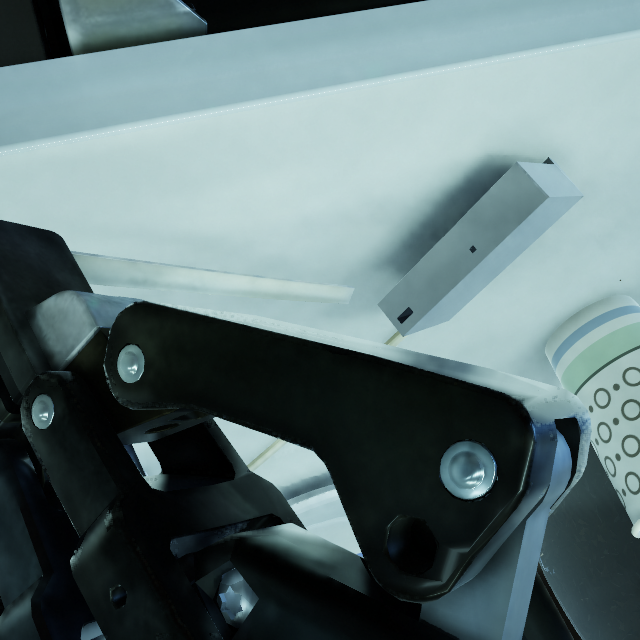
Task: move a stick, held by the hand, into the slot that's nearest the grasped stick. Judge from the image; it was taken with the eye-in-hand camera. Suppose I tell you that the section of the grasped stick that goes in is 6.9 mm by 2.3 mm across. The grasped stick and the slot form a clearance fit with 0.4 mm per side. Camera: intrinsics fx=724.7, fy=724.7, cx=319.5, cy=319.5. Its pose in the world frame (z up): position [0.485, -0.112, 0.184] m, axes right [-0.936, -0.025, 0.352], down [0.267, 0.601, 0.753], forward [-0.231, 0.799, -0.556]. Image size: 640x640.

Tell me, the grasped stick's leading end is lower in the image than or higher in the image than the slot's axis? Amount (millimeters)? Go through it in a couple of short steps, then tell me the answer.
Leading end at (349, 294), slot at (405, 315)
Gap along the axis ≈ 40.2 mm
Pushed straight in, it lands at (402, 283)
Its miss has a component of 32.1 px toward the top of the picture
Scale that way ≈ 2.45 px/mm
Offset = 32.1 / 2.45 = 13.1 mm
=> higher, 13.1 mm
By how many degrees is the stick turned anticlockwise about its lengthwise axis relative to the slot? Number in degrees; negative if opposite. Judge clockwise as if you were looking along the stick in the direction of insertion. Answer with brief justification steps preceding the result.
Across its leading end, its midline runs from (345, 303) to (352, 286)
Matched to the slot, that would run from (342, 300) to (355, 289)
So it's rolled about 26° anticlockwise
=> 26
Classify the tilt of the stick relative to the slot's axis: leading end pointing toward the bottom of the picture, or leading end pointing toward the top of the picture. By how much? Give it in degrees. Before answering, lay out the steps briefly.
Leading end at (349, 294)
50 mm back along its center line: (273, 286)
If it were straight, that would be at (261, 314)
The difference has a component of 24.1 px toward the top of the picture
At about 3.28 px/mm, that's 24.1 / 3.28 = 7.3 mm
Its back end leans asin(7.3 / 50) = 8° that way, so its leading end points toward the bottom of the picture
=> down, 8°
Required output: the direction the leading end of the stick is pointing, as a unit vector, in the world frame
[-0.66, 0.70, -0.29]
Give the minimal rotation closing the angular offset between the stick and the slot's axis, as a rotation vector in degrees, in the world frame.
[-5, -1, 10]
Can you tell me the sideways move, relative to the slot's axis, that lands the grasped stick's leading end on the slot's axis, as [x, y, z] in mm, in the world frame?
[1.9, 9.1, 9.6]
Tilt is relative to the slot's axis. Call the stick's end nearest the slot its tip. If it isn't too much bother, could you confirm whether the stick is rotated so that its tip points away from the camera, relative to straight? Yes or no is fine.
Yes
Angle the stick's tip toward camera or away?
toward
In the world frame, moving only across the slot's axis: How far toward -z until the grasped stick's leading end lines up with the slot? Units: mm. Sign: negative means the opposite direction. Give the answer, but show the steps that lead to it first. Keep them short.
Move toward the bottom of the picture ≈ 13.1 mm, along [0.02, 0.57, 0.82]
Move further from the camera ≈ 2.5 mm, along [0.65, 0.62, -0.45]
z: 13.1 × 0.82 + 2.5 × -0.45 = 9.6 mm
=> -9.6
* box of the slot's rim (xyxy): [396, 306, 413, 324]
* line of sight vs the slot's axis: 30°
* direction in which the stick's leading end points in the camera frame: [0.50, 0.02, 0.87]
